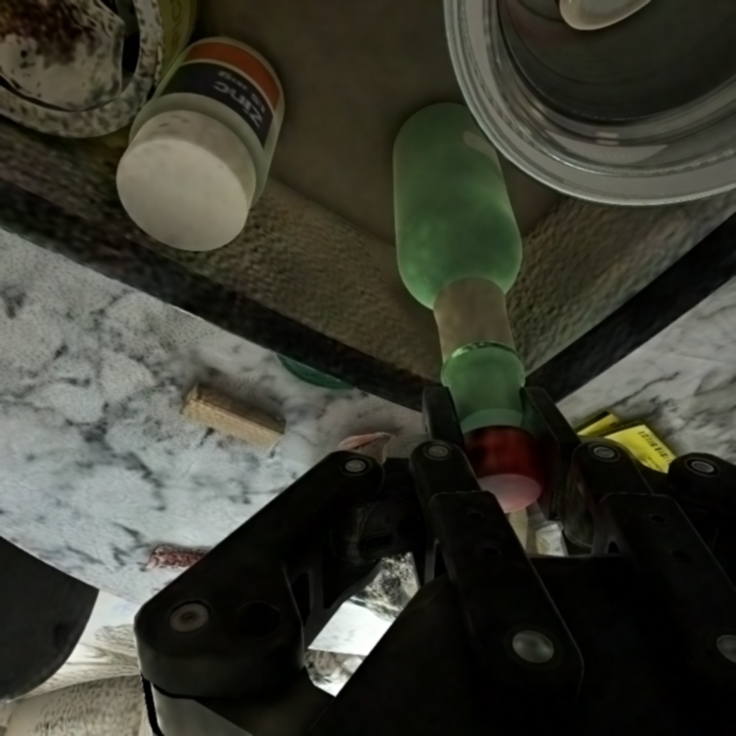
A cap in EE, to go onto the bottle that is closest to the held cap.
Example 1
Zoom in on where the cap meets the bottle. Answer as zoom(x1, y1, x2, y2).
zoom(390, 350, 570, 530)
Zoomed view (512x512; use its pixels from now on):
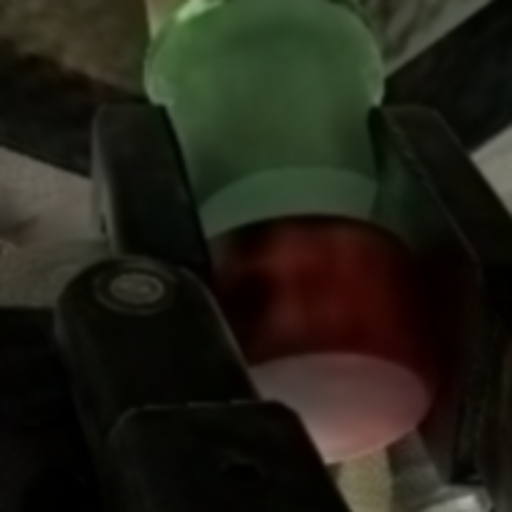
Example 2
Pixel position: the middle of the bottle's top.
(291, 231)
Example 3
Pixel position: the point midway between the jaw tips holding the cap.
(252, 184)
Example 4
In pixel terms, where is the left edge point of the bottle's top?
(186, 247)
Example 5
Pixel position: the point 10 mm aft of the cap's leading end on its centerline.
(303, 378)
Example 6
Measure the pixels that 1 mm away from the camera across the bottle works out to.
5.8
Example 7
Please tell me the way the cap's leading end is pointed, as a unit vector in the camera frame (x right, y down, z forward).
[-0.01, -0.76, 0.65]
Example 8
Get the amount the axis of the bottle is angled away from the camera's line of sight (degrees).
53
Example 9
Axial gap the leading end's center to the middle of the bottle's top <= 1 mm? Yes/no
no
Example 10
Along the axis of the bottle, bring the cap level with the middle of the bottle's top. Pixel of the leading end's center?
(268, 181)
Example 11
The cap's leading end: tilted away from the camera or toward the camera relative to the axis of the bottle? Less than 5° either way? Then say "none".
none
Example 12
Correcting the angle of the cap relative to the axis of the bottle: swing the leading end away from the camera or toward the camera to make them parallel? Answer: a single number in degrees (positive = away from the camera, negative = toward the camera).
3
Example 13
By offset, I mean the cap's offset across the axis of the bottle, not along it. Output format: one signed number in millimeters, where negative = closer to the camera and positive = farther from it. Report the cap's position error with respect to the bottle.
-8.8
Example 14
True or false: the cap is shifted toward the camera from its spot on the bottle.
True
